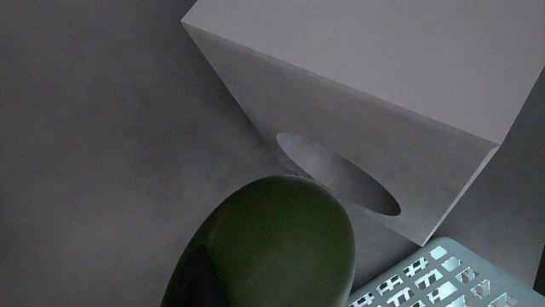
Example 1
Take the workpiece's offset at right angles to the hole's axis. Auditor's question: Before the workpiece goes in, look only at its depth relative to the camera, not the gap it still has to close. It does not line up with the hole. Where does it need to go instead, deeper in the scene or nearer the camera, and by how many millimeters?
Deeper in the scene, 7.5 mm
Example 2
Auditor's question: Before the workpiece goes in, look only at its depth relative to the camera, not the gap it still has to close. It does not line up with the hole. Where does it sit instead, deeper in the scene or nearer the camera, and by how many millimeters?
Nearer the camera, 7.5 mm
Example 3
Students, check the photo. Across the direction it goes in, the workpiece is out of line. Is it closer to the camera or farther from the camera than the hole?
Closer
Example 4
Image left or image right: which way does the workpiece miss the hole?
Image left
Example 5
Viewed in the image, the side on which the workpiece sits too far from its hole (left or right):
Left
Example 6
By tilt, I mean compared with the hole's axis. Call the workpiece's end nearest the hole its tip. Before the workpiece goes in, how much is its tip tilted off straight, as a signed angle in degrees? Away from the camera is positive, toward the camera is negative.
-5°
